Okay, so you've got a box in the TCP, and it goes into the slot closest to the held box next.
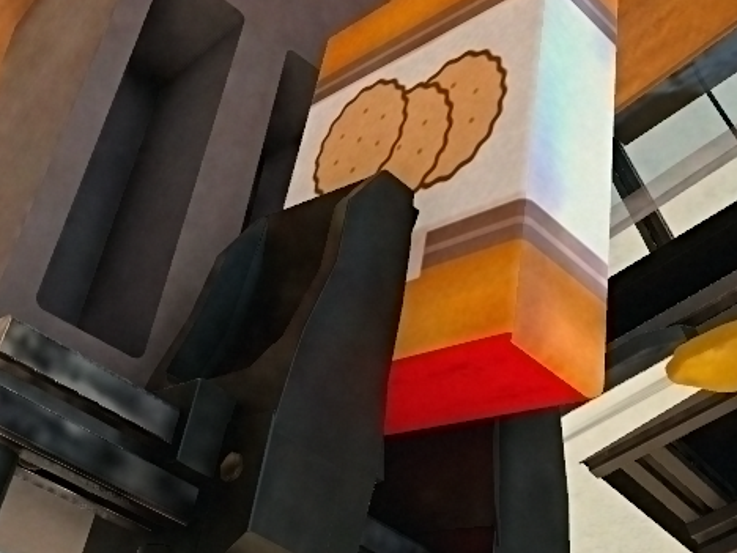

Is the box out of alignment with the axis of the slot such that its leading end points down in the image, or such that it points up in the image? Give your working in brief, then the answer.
Leading end at (321, 222)
30 mm back along its center line: (467, 162)
If it were straight, that would be at (460, 147)
The difference has a component of 16.2 px down in the image
At about 7.11 px/mm, that's 16.2 / 7.11 = 2.3 mm
Its rear end leans asin(2.3 / 30) = 4° that way, so its leading end points up in the image
So: up
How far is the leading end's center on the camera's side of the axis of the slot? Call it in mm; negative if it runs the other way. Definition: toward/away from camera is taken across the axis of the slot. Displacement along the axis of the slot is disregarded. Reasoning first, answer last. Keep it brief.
Leading end at (321, 222), slot at (289, 223)
Gap along the axis ≈ 8.1 mm
Pushed straight in, it lands at (289, 239)
Its miss has a component of 8.5 px toward the camera
Scale that way ≈ 4.06 px/mm
Offset = 8.5 / 4.06 = 2.1 mm
So: 2.1
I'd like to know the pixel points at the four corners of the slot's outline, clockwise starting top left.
(288, 46), (356, 97), (292, 443), (199, 393)
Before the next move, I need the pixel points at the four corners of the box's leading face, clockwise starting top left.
(326, 36), (390, 89), (314, 451), (227, 402)
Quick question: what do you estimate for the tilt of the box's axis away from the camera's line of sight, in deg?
48°
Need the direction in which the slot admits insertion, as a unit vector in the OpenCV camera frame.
[-0.60, 0.38, 0.70]
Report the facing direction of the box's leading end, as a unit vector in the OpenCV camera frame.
[-0.63, 0.31, 0.71]
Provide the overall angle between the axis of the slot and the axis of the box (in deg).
4°
